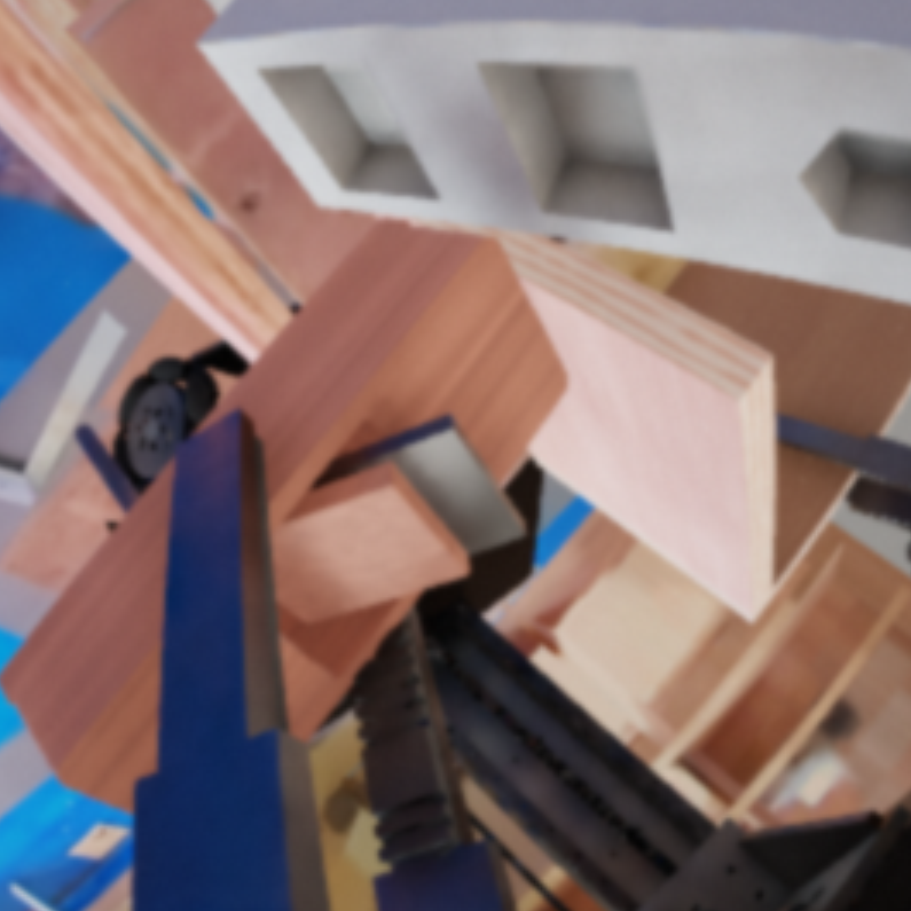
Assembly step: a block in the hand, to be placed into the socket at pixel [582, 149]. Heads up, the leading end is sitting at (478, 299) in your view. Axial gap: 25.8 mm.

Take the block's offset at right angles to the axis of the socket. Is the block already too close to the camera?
No

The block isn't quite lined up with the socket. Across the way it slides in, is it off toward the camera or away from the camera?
away

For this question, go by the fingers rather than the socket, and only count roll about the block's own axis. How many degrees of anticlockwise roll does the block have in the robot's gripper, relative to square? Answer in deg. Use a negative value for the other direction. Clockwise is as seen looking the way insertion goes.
-2.1

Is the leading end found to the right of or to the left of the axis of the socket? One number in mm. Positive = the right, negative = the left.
-5.3

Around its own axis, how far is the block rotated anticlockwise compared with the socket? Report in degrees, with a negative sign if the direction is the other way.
9.8

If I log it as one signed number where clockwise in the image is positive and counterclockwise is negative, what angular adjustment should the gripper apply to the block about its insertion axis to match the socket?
9.8°

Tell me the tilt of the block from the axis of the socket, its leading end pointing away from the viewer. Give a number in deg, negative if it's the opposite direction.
1.3
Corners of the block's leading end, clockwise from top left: (380, 214), (492, 228), (571, 382), (468, 353)
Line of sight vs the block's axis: 63.6°
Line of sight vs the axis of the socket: 51.5°
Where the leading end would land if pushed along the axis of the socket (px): (528, 197)
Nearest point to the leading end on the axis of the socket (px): (530, 260)
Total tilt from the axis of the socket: 10.5°
